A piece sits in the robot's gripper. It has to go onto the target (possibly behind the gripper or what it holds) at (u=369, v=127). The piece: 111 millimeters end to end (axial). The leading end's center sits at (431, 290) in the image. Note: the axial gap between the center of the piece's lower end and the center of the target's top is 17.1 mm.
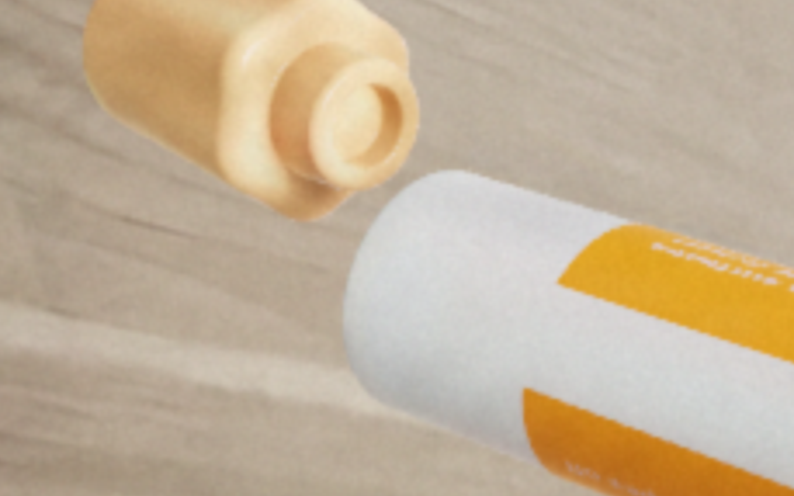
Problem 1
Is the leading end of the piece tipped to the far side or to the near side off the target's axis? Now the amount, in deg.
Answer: near side, 4 degrees

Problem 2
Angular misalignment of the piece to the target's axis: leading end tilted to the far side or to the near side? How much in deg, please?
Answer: near side, 4 degrees
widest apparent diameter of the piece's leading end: 247 px
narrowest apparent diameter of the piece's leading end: 162 px
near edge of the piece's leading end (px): (350, 258)
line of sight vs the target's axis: 42 degrees
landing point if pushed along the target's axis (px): (285, 221)

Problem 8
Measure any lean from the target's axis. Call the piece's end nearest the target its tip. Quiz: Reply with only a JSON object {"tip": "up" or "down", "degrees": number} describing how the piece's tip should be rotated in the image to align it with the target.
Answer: {"tip": "up", "degrees": 4}

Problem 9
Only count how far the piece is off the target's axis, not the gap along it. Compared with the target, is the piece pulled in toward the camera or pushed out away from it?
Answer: Pulled in

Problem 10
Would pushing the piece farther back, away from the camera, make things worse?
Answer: No

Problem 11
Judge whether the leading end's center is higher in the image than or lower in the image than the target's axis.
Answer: lower
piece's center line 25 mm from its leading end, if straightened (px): (691, 413)
